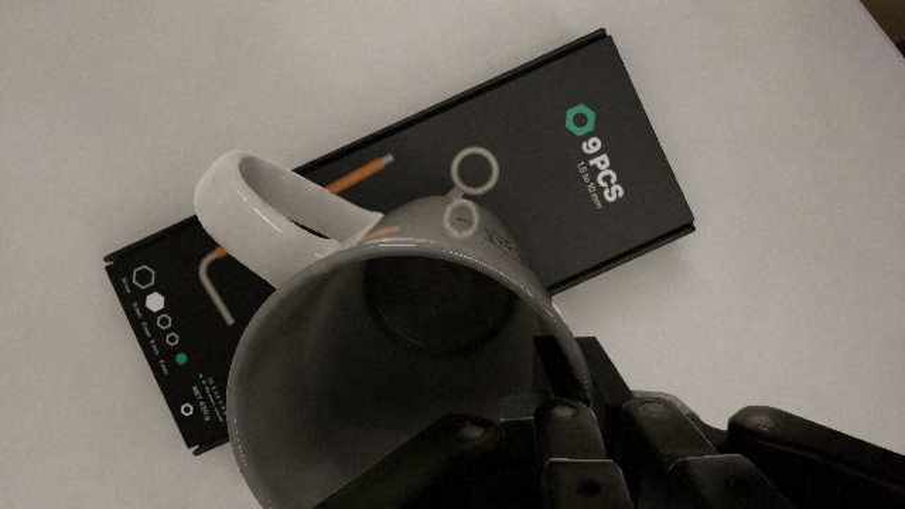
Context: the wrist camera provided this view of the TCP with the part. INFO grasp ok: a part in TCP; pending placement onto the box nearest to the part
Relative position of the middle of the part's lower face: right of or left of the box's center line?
right
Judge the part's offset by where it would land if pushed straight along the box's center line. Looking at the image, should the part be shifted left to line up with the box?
Yes
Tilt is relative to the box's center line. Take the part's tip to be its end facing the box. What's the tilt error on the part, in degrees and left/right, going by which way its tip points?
2.2° right
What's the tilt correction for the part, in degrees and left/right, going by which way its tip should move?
2.2° left
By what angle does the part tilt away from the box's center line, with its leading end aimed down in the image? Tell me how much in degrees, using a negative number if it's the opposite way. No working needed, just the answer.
-11.9
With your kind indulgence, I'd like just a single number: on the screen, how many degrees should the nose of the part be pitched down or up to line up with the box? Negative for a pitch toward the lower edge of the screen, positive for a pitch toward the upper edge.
-11.9°
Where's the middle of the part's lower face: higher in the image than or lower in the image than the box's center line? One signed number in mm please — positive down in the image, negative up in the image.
14.4
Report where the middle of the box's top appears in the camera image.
(398, 244)
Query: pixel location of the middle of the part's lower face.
(441, 278)
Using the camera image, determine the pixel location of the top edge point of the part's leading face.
(440, 195)
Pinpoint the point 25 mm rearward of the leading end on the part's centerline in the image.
(438, 295)
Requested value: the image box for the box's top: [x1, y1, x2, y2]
[101, 32, 696, 452]
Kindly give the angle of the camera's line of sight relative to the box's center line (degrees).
5.1°
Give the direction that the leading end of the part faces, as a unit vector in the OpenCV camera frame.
[0.04, -0.22, 0.97]
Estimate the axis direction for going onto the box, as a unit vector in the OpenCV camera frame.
[0.00, -0.02, 1.00]
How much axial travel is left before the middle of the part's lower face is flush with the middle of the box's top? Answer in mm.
Unclear from nearly end-on: about 0 to 18 mm. A look from the side would help.
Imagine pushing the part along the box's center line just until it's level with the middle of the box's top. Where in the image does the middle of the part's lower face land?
(442, 276)
